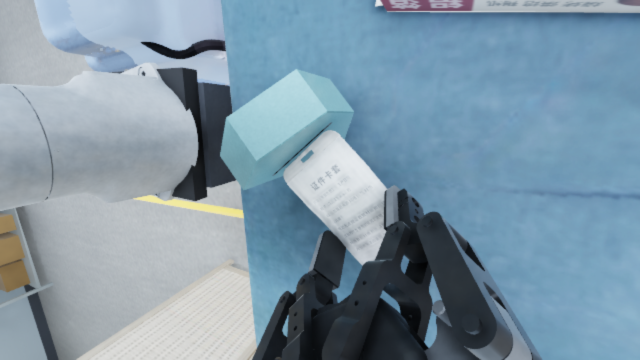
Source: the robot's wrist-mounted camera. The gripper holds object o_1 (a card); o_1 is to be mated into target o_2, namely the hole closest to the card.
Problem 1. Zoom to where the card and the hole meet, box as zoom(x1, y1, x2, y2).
zoom(190, 70, 430, 310)
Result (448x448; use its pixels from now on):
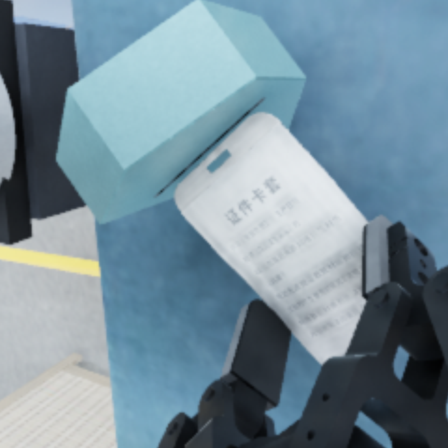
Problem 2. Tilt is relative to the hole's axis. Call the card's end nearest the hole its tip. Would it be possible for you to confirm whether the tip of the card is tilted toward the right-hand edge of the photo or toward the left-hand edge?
It is tilted toward the left-hand edge.
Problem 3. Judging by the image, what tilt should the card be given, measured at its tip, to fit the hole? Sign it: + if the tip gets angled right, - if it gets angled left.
7°
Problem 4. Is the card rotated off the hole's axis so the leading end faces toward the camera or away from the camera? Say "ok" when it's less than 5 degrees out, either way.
toward
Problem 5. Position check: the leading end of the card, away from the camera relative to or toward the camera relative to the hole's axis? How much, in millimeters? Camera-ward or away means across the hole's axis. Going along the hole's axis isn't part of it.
Hard to tell from this view: probably between 15.0 mm toward and 0.0 mm. A closer look or another angle would help.
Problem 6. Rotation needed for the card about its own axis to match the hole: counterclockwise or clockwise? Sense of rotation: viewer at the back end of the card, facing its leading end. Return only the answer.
clockwise
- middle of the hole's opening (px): (205, 151)
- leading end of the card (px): (210, 153)
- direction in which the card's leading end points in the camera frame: [-0.67, -0.74, -0.06]
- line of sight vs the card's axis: 87 degrees
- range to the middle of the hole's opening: 19.6 cm
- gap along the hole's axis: 3.8 mm
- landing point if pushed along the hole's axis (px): (204, 144)
